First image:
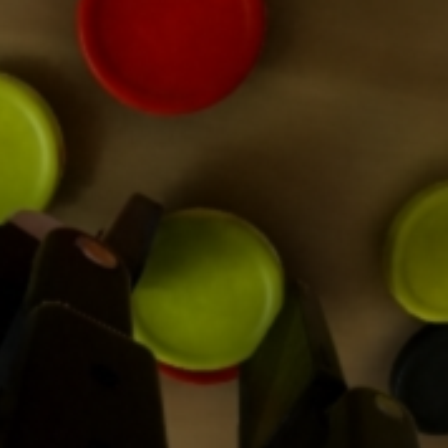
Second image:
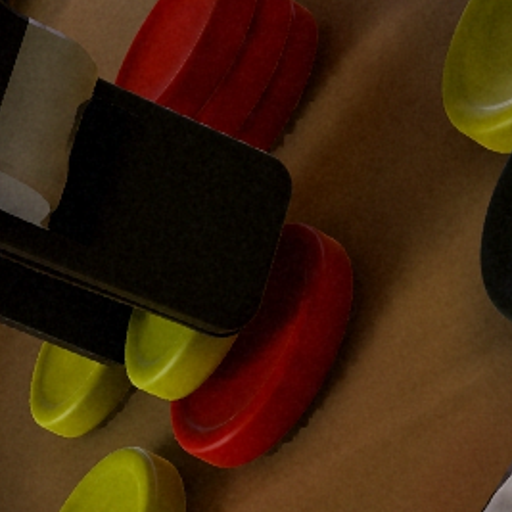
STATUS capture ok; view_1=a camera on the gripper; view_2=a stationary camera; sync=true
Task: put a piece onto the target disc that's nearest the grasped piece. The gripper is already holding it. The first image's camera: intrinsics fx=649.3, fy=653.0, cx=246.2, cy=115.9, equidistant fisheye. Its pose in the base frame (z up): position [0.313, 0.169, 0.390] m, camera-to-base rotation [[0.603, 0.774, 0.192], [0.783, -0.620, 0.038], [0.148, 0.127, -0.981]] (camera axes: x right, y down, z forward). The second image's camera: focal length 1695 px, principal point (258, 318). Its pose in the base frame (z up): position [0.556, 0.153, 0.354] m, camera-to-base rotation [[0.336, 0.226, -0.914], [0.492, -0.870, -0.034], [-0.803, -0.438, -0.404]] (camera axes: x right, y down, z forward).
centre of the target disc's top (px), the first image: (209, 319)
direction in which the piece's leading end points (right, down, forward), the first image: [-0.04, -0.13, 0.99]
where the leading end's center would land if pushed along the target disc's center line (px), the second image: (235, 294)

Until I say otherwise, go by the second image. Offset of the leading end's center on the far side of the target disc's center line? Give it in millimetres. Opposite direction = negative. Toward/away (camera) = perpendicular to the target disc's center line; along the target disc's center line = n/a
7.3

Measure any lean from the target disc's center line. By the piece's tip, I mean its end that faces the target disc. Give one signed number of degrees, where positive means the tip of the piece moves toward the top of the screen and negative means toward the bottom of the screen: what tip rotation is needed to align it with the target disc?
-5

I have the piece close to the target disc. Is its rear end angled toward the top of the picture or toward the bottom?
Bottom
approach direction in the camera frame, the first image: [-0.15, -0.13, 0.98]
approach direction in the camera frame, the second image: [0.80, 0.44, 0.40]
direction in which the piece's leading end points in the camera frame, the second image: [0.86, 0.38, 0.33]
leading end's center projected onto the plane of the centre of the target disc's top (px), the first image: (200, 281)
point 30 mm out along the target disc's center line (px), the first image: (227, 397)
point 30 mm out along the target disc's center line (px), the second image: (31, 221)
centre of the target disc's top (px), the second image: (240, 333)
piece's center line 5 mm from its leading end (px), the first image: (200, 296)
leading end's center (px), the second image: (219, 285)

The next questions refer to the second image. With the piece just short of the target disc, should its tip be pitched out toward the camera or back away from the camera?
Back away from the camera

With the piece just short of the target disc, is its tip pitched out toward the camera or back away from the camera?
Out toward the camera

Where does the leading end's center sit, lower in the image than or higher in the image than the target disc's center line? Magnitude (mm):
4.1 mm higher

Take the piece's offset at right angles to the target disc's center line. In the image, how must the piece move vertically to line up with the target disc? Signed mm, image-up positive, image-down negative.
-4.1 mm
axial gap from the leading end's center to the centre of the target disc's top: 2.5 mm
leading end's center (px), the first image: (201, 286)

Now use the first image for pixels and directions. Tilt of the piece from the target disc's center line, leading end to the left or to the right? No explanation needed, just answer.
right

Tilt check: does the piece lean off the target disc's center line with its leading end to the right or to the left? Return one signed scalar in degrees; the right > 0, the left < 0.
6

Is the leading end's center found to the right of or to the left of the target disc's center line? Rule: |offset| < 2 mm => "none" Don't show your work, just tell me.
none
